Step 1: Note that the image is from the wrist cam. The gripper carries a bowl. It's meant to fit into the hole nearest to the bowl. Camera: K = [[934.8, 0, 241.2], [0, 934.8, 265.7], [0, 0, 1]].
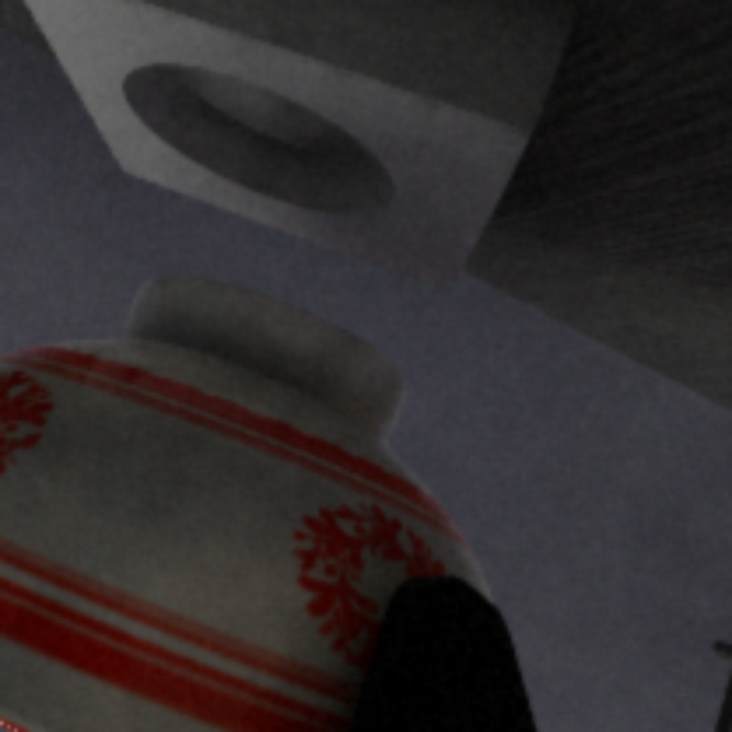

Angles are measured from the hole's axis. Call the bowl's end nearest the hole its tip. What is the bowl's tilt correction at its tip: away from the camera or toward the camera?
The tip needs 4.2° toward the camera.
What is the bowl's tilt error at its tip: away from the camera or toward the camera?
The tip is off by 4.2° away from the camera.
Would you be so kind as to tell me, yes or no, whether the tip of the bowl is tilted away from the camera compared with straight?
Yes
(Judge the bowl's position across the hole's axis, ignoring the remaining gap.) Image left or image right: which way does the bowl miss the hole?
Image right
